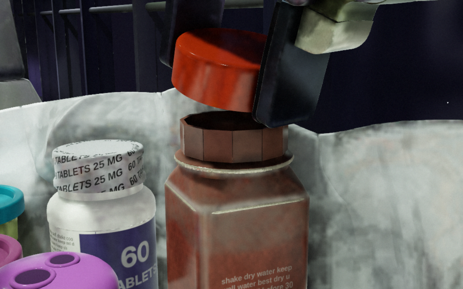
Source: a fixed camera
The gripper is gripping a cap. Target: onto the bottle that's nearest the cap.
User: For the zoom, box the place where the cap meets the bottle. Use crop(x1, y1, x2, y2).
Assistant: crop(110, 0, 300, 190)
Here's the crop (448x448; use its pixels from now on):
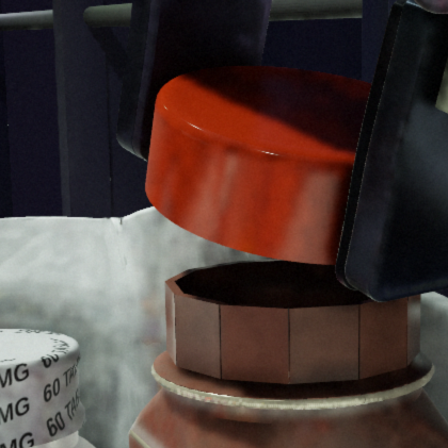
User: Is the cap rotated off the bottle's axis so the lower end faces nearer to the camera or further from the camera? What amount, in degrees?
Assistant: 14.8° further
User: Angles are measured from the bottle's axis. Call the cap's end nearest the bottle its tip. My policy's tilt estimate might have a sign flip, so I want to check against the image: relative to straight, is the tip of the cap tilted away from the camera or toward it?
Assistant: The tip is tilted away from the camera.
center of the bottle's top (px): (292, 279)
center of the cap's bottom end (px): (294, 203)
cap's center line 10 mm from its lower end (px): (304, 138)
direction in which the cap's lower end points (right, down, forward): [-0.14, 0.87, 0.47]
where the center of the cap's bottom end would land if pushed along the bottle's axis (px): (295, 279)
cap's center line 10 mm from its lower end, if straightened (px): (294, 134)
